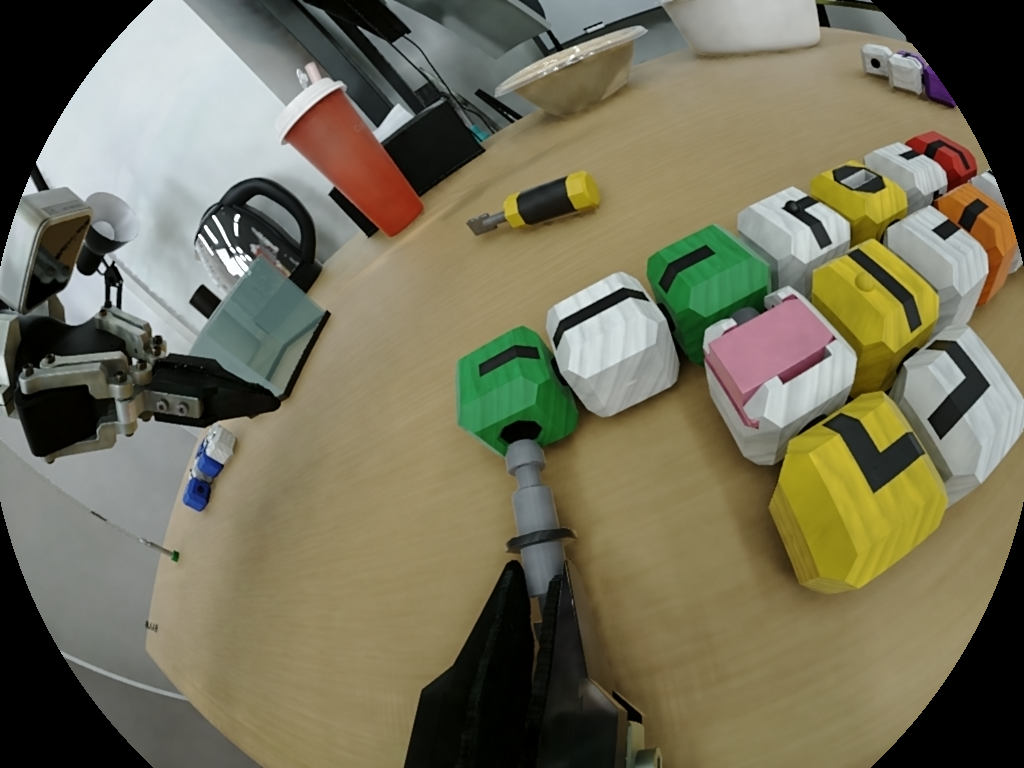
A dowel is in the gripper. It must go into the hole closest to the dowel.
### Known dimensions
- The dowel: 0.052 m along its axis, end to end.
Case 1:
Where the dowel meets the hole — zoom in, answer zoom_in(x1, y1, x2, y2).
zoom_in(420, 410, 610, 600)
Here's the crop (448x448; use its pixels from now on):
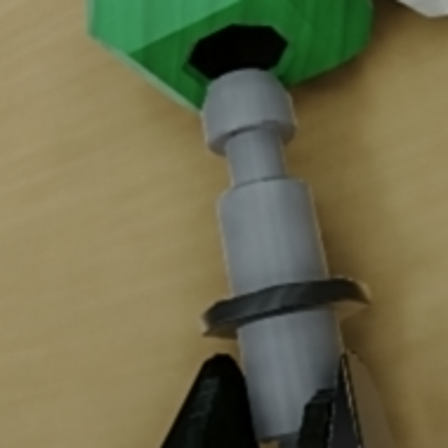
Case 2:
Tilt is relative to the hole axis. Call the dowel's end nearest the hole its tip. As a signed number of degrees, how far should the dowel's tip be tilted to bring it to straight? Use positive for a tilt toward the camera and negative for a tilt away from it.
-7°
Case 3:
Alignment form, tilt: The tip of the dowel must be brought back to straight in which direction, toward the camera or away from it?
The tip must be brought back 7° away from the camera.
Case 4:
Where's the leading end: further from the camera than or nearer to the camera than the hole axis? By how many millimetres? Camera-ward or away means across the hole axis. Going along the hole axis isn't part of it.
0.2 mm further
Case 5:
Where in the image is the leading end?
(241, 83)
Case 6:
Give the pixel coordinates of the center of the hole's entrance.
(238, 57)
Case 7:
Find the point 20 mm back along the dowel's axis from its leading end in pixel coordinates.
(274, 255)
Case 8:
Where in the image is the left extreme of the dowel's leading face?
(203, 90)
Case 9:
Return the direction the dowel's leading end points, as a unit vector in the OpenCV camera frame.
[-0.15, -0.81, 0.57]
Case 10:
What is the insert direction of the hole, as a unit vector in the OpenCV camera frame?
[-0.14, -0.73, 0.66]
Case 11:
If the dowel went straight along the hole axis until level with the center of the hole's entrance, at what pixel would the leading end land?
(237, 58)
